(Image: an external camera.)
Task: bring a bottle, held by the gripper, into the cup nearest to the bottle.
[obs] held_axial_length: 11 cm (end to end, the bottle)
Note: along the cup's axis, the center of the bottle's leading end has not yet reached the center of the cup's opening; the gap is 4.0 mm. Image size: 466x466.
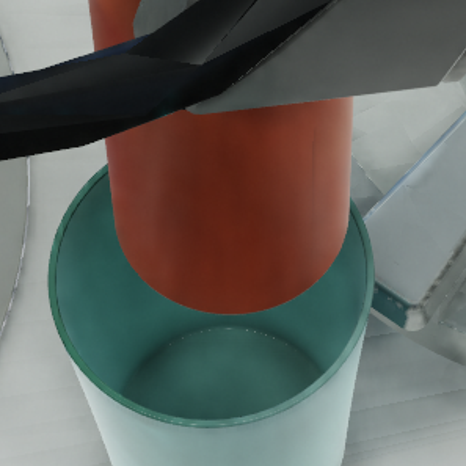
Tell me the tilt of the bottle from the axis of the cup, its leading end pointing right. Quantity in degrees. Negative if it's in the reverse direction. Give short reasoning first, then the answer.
Leading end at (231, 215)
20 mm back along its center line: (228, 143)
If it were straight, that would be at (227, 154)
The difference has a component of 2.9 px right
At about 7.25 px/mm, that's 2.9 / 7.25 = 0.4 mm
Its rear end leans asin(0.4 / 20) = 1° that way, so its leading end points left
Final answer: -1

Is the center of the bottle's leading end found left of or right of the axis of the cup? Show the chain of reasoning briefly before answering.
Leading end at (231, 215), cup at (210, 273)
Gap along the axis ≈ 4.0 mm
Pushed straight in, it lands at (232, 226)
Its miss has a component of 25.7 px right
Scale that way ≈ 6.91 px/mm
Offset = 25.7 / 6.91 = 3.7 mm
Final answer: right

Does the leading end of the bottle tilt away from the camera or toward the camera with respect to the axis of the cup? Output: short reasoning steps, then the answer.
Leading end at (231, 215)
20 mm back along its center line: (228, 143)
If it were straight, that would be at (227, 154)
The difference has a component of 11.6 px away from the camera
At about 6.52 px/mm, that's 11.6 / 6.52 = 1.8 mm
Its rear end leans asin(1.8 / 20) = 5° that way, so its leading end points toward the camera
Final answer: toward

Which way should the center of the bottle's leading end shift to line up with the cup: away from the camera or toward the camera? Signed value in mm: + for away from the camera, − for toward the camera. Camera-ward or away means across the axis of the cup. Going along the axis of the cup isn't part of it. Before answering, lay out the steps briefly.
Leading end at (231, 215), cup at (210, 273)
Gap along the axis ≈ 4.0 mm
Pushed straight in, it lands at (232, 226)
Its miss has a component of 44.3 px away from the camera
Scale that way ≈ 6.32 px/mm
Offset = 44.3 / 6.32 = 7.0 mm
Final answer: -7.0
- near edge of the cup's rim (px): (223, 419)
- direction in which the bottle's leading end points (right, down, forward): [0.03, 0.51, 0.86]
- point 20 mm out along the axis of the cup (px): (205, 215)
